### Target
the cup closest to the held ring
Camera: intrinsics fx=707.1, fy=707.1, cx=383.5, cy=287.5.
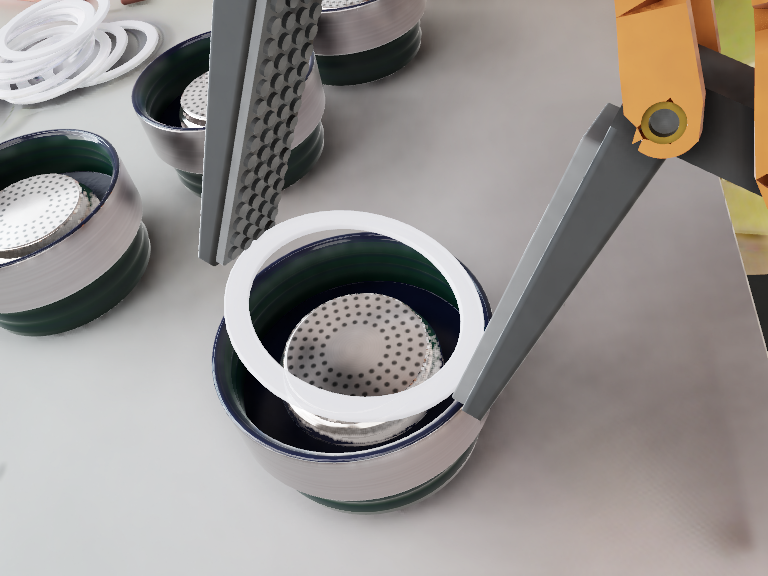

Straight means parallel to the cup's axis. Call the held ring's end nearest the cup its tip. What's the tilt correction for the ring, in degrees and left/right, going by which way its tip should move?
17° right
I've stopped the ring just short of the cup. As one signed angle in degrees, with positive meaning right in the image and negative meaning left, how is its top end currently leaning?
17°
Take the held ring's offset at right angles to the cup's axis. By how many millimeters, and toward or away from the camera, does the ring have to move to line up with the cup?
1.8 mm away from the camera.
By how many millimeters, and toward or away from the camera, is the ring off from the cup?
1.8 mm toward the camera.
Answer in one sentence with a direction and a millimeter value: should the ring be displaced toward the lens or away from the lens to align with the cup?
It should be displaced 1.8 mm away from the lens.
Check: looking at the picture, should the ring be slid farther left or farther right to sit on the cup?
Farther left
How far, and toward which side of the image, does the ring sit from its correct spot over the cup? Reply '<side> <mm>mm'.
right 3.0mm
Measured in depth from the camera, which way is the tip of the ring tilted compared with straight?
Away from the camera
